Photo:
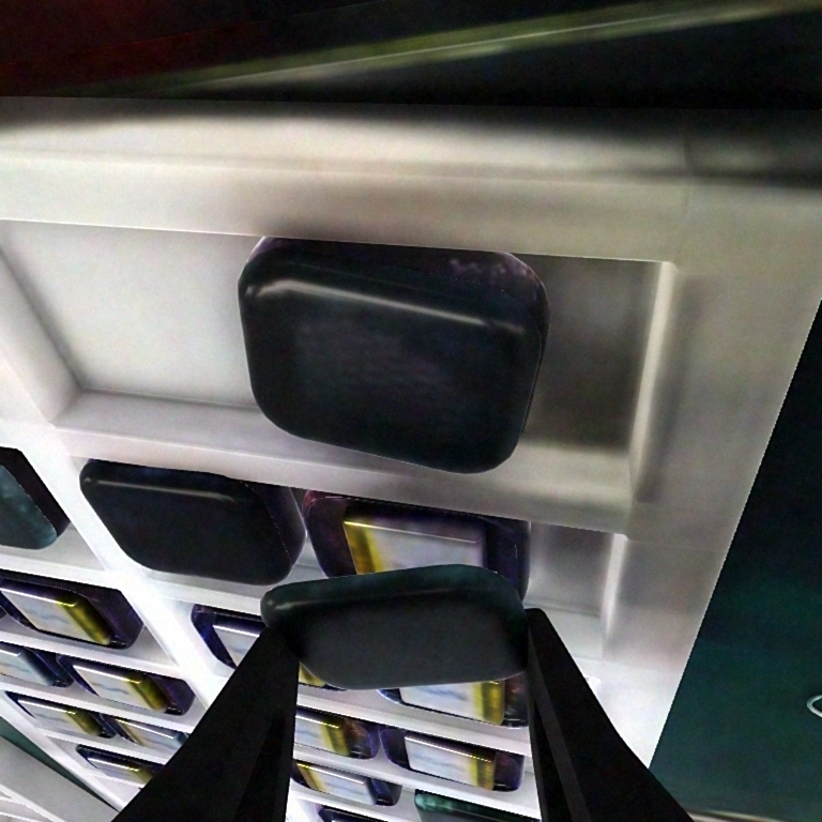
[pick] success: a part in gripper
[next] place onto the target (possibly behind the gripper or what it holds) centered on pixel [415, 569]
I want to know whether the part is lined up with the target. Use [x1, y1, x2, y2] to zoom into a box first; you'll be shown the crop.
[150, 352, 620, 822]
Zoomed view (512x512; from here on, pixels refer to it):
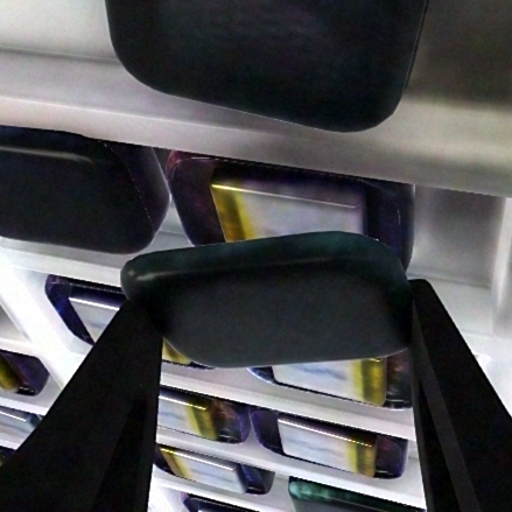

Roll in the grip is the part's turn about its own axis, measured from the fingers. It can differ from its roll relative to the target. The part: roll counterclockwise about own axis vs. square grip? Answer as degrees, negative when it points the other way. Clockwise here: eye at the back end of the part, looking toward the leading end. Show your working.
Across its leading end, its midline runs from (150, 313) to (412, 287)
Square in the fingers, that would run from (139, 296) to (414, 305)
So it's rolled about 15° counterclockwise
Final answer: 15

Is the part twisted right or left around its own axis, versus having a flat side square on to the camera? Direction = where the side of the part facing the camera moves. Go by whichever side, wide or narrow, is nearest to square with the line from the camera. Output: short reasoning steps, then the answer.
Across its leading end, its midline runs from (150, 313) to (412, 287)
Square to the camera, that would run from (137, 290) to (412, 312)
So it's rolled about 21° left
Final answer: left

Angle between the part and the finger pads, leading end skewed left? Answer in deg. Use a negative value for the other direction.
-4

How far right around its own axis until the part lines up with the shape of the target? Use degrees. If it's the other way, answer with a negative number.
12

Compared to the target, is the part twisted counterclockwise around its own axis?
yes

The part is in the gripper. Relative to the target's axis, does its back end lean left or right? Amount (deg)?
right, 10 degrees

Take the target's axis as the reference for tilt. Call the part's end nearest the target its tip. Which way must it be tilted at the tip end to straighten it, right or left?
right

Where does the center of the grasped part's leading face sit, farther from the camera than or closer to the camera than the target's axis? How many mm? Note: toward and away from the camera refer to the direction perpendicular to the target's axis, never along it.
closer, 8.6 mm

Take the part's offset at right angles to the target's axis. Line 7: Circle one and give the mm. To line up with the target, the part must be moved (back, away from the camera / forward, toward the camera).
Back, away from the camera, 8.6 mm

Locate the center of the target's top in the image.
(289, 237)

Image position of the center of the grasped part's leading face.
(274, 301)

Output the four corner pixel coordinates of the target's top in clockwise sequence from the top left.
(205, 184), (361, 206), (366, 286), (228, 263)

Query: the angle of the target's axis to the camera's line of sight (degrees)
59 degrees

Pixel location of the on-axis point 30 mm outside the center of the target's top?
(245, 391)

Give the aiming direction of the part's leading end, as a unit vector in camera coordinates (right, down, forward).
[0.06, -0.71, 0.70]

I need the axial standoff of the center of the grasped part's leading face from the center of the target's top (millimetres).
17.7 mm

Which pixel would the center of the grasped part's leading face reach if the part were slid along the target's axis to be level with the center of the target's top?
(298, 214)
